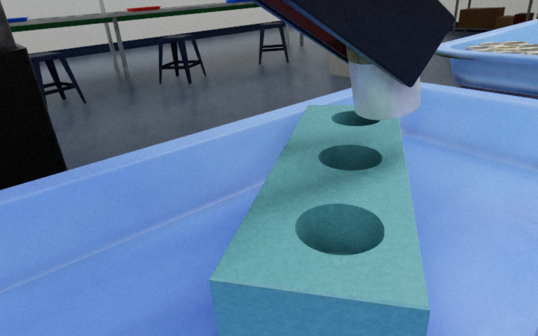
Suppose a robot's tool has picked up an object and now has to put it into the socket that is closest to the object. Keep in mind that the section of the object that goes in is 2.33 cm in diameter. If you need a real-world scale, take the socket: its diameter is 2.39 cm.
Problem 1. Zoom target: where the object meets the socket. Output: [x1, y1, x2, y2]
[280, 60, 490, 270]
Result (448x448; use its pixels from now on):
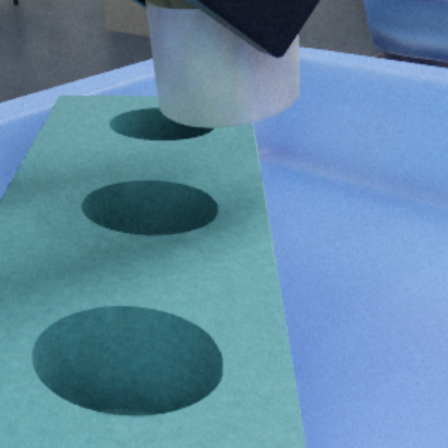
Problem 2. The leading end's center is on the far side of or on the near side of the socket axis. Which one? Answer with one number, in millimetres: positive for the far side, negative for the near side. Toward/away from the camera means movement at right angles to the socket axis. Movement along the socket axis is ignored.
7
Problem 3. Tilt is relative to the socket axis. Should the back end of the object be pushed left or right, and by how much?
Right, 8°
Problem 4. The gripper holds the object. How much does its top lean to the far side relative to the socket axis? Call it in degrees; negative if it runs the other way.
-8
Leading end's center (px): (227,97)
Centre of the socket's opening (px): (149,205)
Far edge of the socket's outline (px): (153,180)
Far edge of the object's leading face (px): (225,70)
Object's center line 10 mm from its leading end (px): (223,42)
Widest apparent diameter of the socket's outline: 136 px
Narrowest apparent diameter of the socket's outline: 55 px
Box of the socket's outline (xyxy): [81, 180, 218, 235]
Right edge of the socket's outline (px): (219,208)
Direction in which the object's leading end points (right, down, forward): [0.23, 0.83, 0.51]
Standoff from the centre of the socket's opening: 18 mm
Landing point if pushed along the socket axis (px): (221,192)
